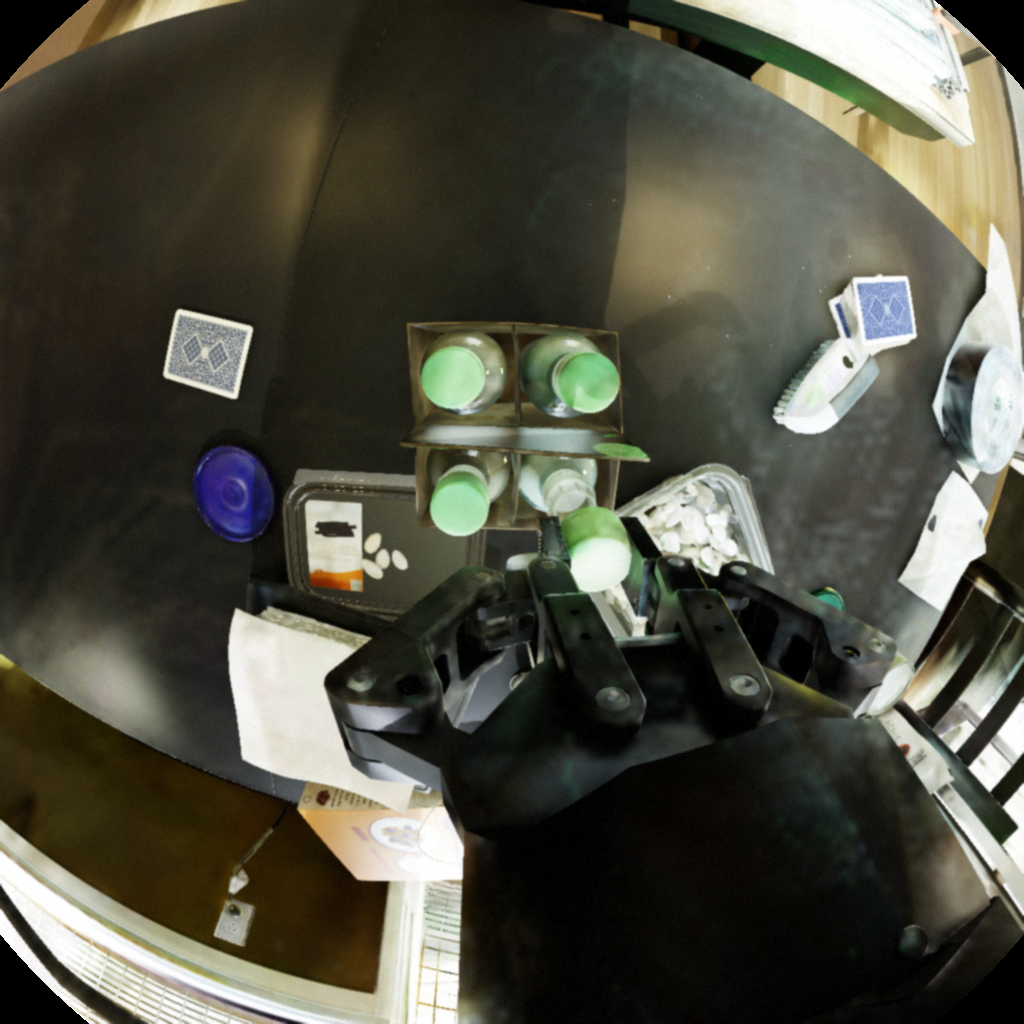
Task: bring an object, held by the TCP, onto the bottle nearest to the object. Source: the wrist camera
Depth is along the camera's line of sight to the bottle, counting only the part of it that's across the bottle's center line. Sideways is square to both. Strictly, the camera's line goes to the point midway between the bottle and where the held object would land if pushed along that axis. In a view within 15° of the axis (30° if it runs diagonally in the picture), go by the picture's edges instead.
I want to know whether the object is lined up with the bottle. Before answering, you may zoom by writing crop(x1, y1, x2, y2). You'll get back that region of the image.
crop(500, 430, 660, 590)
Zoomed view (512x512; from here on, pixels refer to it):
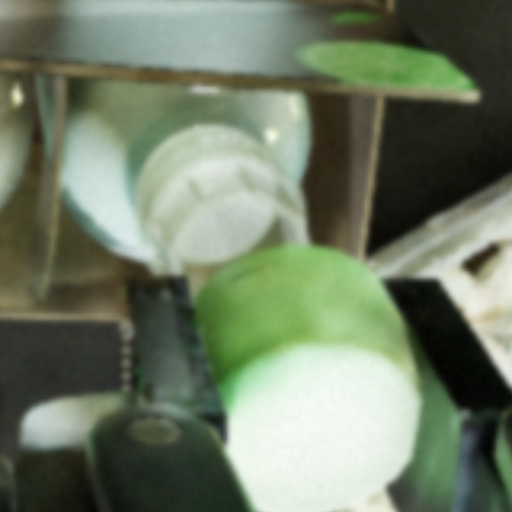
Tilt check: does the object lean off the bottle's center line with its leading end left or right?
right
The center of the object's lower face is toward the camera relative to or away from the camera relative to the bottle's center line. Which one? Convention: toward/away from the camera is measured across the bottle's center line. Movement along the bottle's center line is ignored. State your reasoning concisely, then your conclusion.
Leading end at (287, 335), bottle at (241, 261)
Gap along the axis ≈ 34.5 mm
Pushed straight on, it lands at (238, 240)
Its miss has a component of 20.2 px toward the camera
Scale that way ≈ 6.83 px/mm
Offset = 20.2 / 6.83 = 3.0 mm
Final answer: toward
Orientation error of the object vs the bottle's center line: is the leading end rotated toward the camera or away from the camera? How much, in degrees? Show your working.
If it were straight, the object would be seen about 25° from end-on
It's seen about 37° from end-on
Its tail end leans 37 - 25 = 12° away from the camera, so its leading end points toward the camera
Final answer: 12° toward
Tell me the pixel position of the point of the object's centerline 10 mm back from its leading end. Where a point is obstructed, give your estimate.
(301, 389)
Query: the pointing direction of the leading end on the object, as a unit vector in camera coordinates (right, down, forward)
[-0.02, -0.55, 0.84]
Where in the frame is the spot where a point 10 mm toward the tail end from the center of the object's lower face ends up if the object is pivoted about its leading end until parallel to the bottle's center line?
(304, 370)
